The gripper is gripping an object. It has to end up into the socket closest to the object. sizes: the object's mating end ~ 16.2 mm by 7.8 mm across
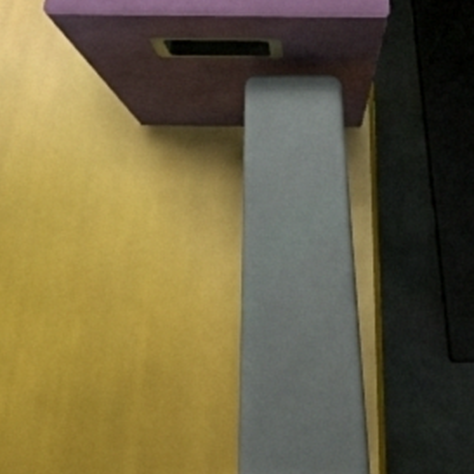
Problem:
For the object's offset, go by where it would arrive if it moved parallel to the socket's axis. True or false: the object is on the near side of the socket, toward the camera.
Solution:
False

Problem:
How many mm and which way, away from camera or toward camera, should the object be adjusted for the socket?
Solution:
7.6 mm toward the camera.

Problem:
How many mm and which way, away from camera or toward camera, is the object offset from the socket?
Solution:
7.6 mm away from the camera.

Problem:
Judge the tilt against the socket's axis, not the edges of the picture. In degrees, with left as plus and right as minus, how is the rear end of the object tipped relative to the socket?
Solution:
-2°

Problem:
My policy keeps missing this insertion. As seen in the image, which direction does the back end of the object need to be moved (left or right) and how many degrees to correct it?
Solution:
Left, 2 degrees

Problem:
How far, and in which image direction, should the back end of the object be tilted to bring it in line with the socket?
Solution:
2° to the left

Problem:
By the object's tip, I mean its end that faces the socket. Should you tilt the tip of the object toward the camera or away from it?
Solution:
toward

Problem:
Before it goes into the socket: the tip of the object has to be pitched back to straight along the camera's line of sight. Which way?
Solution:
Toward the lens

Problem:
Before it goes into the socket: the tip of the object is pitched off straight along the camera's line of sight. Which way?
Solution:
Away from the lens

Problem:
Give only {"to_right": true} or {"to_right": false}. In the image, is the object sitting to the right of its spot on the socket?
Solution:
{"to_right": true}
